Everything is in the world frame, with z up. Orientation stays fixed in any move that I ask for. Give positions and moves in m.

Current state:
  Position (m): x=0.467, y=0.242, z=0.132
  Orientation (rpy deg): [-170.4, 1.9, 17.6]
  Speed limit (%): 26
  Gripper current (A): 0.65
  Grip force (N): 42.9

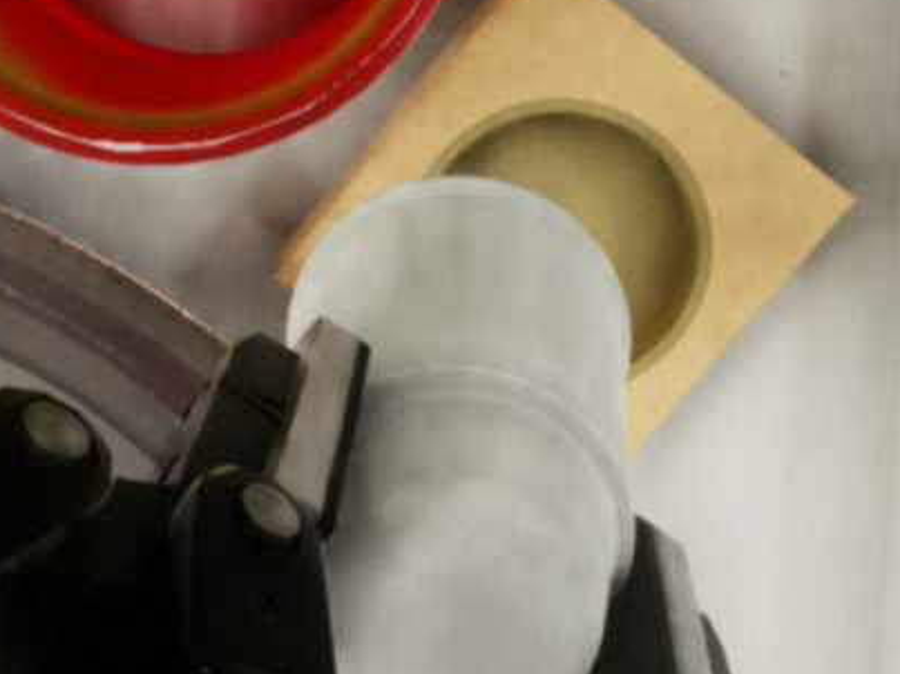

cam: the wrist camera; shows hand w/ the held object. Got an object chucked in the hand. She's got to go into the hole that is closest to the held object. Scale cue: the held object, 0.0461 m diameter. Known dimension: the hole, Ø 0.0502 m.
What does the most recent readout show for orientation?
[-170.4, 1.9, 17.6]

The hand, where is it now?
x=0.467, y=0.242, z=0.132
